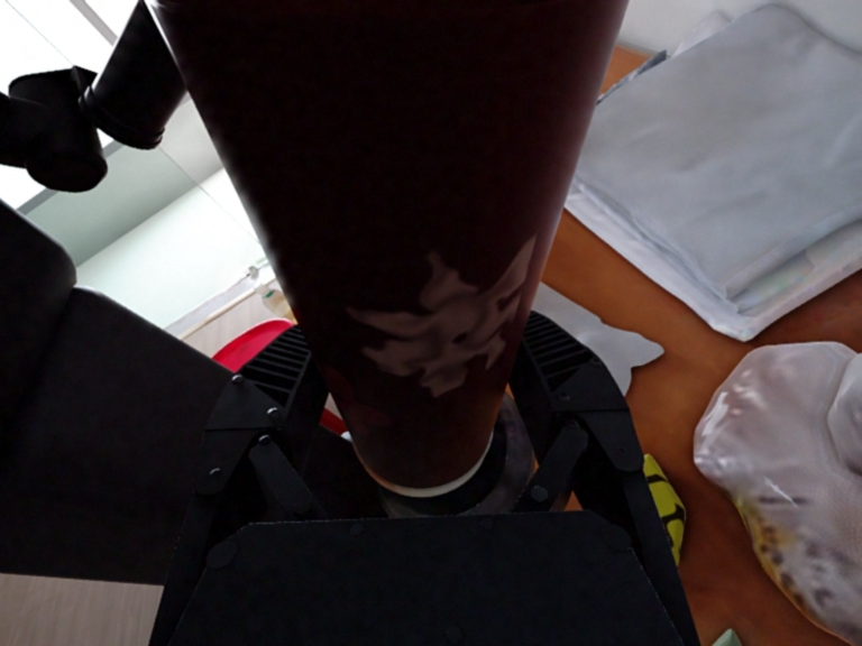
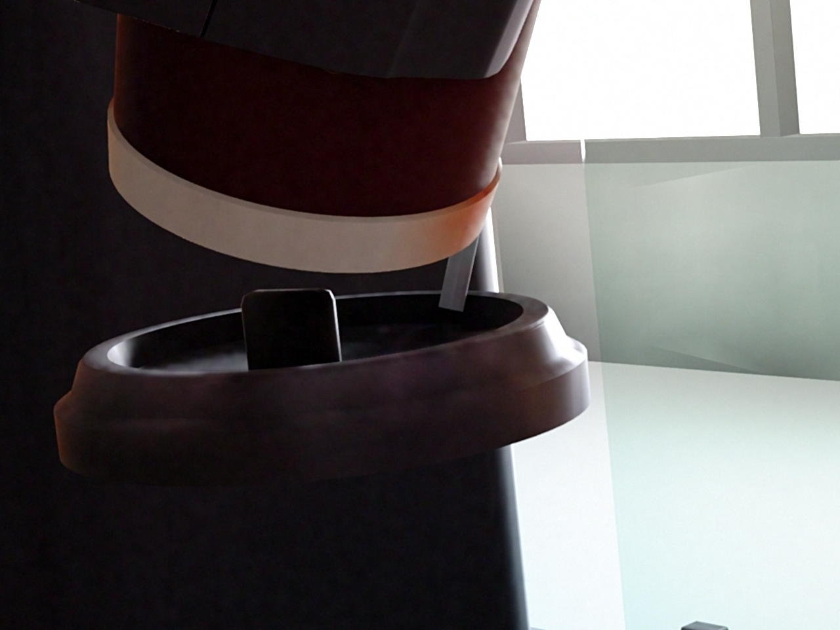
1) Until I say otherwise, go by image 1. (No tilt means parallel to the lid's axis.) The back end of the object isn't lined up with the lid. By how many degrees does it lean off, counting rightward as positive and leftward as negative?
+23°

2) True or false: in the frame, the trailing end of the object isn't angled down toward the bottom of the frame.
True

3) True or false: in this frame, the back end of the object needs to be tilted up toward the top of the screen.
False
